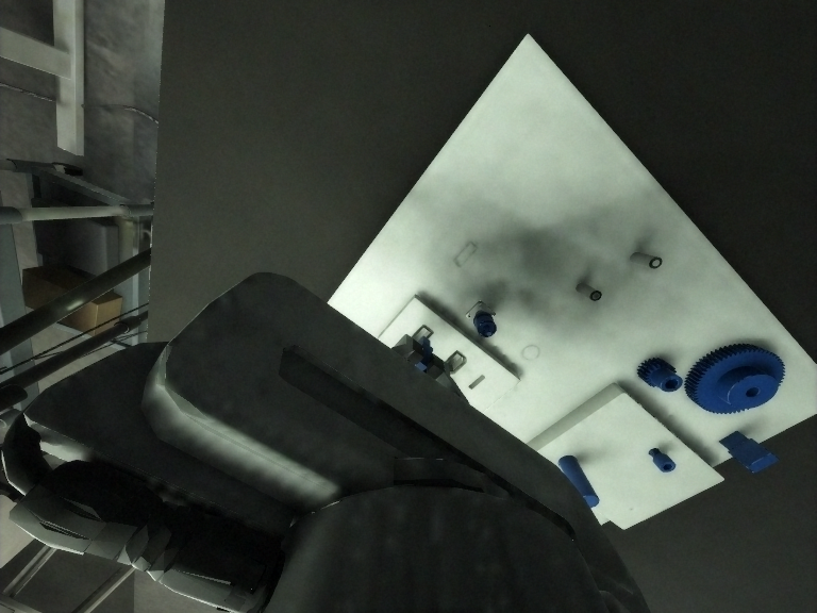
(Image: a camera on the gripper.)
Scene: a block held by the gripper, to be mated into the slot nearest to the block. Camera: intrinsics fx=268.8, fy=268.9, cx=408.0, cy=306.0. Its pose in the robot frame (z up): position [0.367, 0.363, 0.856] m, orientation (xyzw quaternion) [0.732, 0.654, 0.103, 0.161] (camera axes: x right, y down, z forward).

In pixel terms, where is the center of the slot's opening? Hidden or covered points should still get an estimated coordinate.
(419,338)
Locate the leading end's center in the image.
(419,345)
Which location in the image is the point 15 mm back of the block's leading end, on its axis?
(418,357)
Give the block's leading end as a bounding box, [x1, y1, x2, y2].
[407, 335, 430, 355]
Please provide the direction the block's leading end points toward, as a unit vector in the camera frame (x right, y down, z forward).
[0.07, -0.43, 0.90]
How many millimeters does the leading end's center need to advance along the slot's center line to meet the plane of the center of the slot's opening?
16.1 mm
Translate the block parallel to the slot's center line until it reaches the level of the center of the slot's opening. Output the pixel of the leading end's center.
(419,335)
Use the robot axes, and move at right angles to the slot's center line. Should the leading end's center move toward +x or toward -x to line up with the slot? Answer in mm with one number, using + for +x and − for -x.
2.1
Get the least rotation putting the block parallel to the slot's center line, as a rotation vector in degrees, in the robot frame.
[-1, -4, 0]
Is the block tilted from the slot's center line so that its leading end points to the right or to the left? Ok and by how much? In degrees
1° right
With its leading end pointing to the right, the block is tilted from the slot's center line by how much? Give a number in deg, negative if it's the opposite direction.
1
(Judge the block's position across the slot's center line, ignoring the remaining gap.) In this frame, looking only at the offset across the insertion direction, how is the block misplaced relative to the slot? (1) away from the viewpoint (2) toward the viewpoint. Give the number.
2
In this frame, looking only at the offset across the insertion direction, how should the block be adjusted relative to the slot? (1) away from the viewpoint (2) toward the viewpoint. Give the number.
1
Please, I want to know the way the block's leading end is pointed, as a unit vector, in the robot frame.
[-0.06, 0.02, -1.00]
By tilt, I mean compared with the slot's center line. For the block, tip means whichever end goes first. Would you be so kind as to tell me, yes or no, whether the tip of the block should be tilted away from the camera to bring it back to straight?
Yes
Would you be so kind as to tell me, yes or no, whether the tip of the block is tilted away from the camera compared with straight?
No
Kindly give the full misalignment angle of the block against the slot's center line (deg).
4
